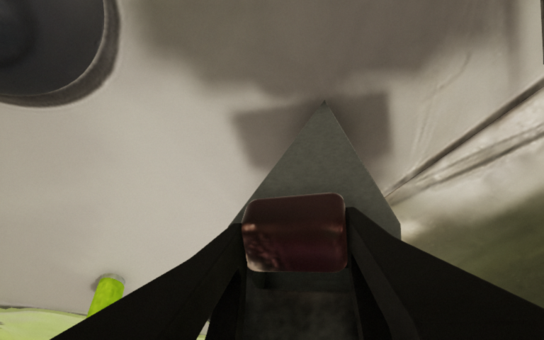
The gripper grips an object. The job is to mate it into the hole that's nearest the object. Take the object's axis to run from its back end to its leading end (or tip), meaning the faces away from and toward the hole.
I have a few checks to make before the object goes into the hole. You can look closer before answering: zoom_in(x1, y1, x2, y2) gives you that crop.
zoom_in(200, 110, 420, 330)
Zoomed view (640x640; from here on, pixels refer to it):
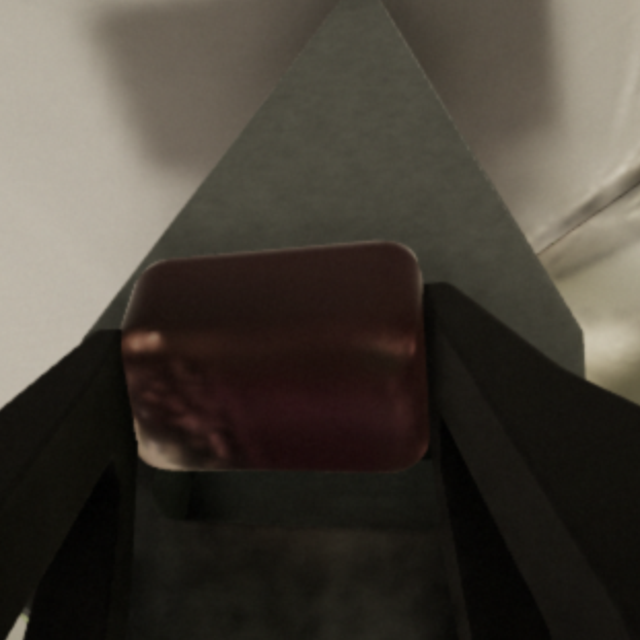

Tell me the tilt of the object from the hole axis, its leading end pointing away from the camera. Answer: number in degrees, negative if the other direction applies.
-9

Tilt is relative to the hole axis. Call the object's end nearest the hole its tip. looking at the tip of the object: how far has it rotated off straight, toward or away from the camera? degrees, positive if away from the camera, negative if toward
-9°

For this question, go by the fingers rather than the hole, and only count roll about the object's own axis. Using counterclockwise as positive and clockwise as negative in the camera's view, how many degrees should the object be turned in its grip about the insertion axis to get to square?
+9°

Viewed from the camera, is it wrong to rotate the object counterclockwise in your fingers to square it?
No

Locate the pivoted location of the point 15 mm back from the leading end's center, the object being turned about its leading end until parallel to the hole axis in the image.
[258, 353]

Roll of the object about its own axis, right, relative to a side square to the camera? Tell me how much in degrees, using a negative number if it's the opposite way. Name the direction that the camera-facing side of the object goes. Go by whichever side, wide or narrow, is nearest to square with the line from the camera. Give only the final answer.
-21

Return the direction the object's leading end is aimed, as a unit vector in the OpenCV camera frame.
[0.23, 0.78, 0.58]

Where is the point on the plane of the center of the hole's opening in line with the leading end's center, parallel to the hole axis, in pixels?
[293, 448]

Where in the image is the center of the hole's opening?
[302, 462]

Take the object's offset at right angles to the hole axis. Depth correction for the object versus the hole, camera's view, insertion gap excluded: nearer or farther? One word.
nearer

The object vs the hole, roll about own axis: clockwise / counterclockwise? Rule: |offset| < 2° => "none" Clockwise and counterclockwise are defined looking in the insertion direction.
none

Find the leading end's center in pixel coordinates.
[286, 430]
